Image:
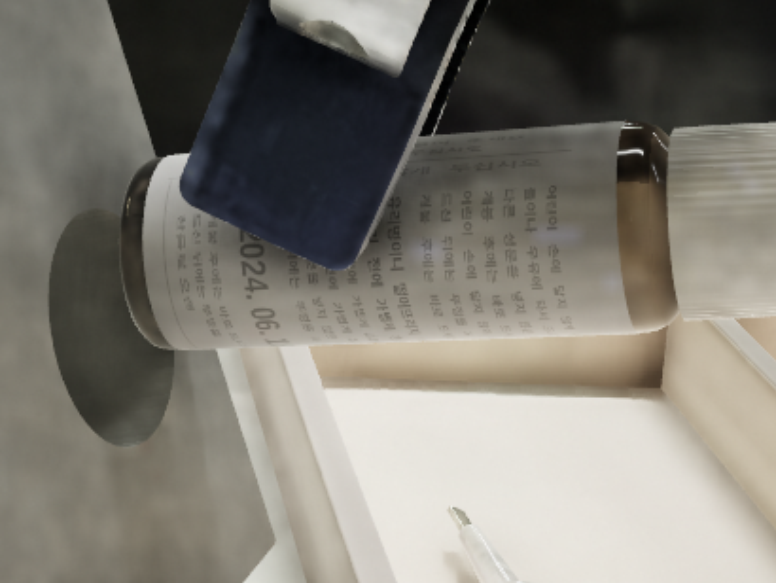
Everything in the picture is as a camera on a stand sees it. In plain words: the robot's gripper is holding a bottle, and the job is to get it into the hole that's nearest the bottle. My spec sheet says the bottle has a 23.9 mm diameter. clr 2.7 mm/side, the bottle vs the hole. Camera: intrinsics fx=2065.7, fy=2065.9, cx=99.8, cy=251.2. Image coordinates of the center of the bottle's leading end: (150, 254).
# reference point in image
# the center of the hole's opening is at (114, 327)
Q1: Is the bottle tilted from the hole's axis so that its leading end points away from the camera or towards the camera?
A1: Towards

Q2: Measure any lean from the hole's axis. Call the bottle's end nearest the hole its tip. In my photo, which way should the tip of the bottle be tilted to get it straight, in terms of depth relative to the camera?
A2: Away from the camera

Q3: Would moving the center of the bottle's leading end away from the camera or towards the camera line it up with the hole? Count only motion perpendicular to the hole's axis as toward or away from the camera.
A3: Towards

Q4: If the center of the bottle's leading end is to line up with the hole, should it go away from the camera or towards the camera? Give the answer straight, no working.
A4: Towards

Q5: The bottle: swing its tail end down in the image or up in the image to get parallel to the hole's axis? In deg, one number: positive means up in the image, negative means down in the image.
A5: 7

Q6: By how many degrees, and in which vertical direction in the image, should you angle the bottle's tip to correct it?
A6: 7° down
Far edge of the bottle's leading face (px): (182, 248)
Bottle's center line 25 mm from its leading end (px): (346, 242)
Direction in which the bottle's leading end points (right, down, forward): [-0.92, 0.05, 0.39]
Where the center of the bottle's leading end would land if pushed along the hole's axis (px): (127, 258)
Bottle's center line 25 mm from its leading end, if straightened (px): (334, 219)
